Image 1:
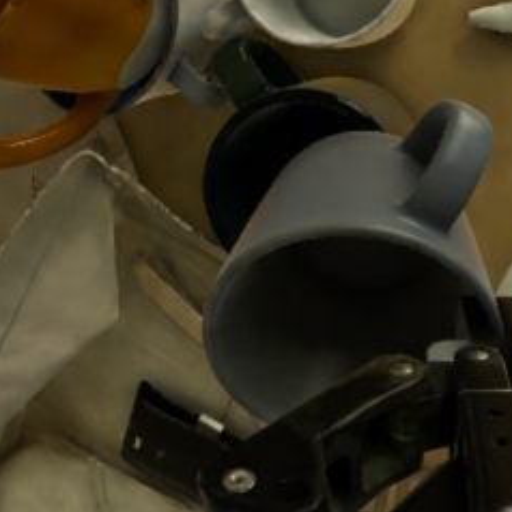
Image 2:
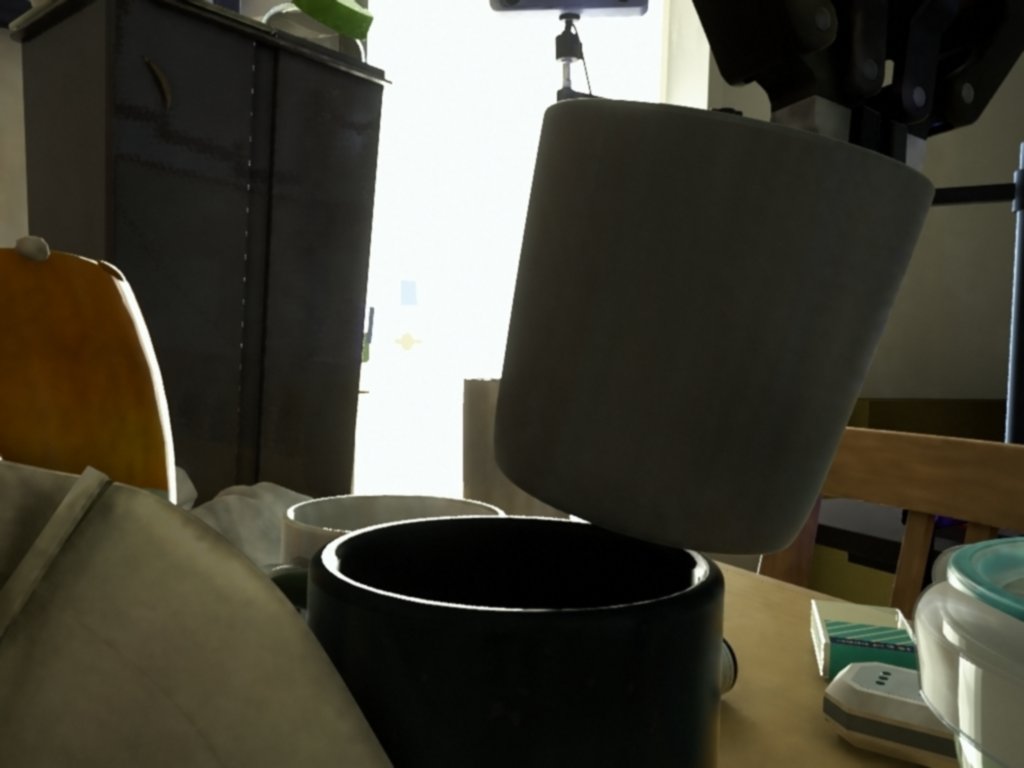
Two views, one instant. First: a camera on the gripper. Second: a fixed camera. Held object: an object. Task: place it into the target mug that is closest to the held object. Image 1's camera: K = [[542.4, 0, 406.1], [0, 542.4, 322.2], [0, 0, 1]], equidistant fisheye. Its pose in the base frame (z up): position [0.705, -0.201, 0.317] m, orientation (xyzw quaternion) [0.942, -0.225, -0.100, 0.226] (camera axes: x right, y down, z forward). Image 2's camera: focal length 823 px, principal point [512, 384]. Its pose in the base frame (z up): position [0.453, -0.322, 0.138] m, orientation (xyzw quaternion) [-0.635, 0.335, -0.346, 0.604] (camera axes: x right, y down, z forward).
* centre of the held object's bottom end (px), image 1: [364, 215]
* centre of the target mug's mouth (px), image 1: [297, 195]
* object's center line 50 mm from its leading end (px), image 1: [357, 288]
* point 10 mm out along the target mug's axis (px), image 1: [291, 201]
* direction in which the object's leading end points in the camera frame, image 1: [-0.01, -0.65, 0.76]
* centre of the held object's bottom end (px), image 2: [640, 492]
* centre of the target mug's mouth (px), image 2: [516, 553]
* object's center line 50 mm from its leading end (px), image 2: [693, 296]
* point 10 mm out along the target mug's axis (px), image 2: [518, 511]
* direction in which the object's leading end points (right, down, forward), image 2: [-0.23, 0.96, 0.17]
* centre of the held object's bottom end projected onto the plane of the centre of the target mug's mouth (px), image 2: [637, 546]
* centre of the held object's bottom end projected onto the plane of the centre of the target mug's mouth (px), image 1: [369, 206]
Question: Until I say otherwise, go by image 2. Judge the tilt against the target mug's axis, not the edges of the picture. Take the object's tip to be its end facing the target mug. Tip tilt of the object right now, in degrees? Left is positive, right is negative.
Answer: +12°
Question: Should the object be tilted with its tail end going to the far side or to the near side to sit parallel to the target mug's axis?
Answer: far side
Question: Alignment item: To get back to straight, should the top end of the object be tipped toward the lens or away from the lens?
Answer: The top end should be tipped 7° away from the lens.
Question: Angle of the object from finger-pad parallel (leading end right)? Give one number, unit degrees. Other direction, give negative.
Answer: 1
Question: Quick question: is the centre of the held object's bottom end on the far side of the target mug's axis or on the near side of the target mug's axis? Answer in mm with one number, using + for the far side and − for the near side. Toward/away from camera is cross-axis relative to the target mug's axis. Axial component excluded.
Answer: 14.5
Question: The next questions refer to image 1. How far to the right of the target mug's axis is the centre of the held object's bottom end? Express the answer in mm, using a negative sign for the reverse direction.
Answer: 32.3
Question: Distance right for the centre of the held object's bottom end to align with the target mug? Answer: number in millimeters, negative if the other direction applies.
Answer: -32.3
